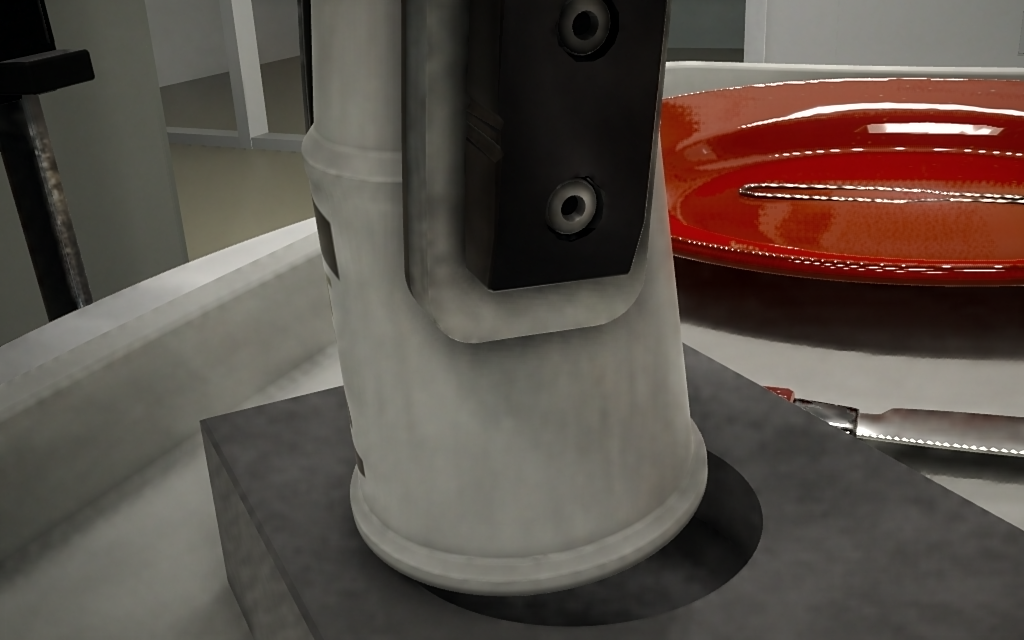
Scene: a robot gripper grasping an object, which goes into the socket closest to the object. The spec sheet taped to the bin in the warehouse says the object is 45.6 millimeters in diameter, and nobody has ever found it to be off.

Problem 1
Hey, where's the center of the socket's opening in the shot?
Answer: [572, 507]
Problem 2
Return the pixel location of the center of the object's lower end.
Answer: [528, 476]
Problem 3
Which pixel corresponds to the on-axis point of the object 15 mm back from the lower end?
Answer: [514, 376]
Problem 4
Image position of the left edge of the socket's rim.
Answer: [386, 514]
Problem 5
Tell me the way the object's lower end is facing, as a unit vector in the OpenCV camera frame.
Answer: [0.12, 0.88, 0.45]
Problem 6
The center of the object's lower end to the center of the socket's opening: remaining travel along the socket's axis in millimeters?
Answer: 4.4 mm
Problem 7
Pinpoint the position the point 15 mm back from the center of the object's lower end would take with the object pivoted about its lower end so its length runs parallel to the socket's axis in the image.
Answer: [523, 370]
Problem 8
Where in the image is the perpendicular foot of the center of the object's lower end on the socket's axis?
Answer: [571, 477]
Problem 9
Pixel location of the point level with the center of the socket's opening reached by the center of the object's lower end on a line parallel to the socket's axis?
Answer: [529, 505]
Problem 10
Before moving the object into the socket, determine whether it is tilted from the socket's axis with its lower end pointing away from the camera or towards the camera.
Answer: away
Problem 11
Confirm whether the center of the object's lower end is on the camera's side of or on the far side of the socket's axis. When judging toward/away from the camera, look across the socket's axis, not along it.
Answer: far side
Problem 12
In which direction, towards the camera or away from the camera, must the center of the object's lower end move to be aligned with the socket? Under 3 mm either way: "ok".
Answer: ok
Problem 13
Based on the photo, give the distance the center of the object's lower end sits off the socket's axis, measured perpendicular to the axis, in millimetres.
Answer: 5.5 mm
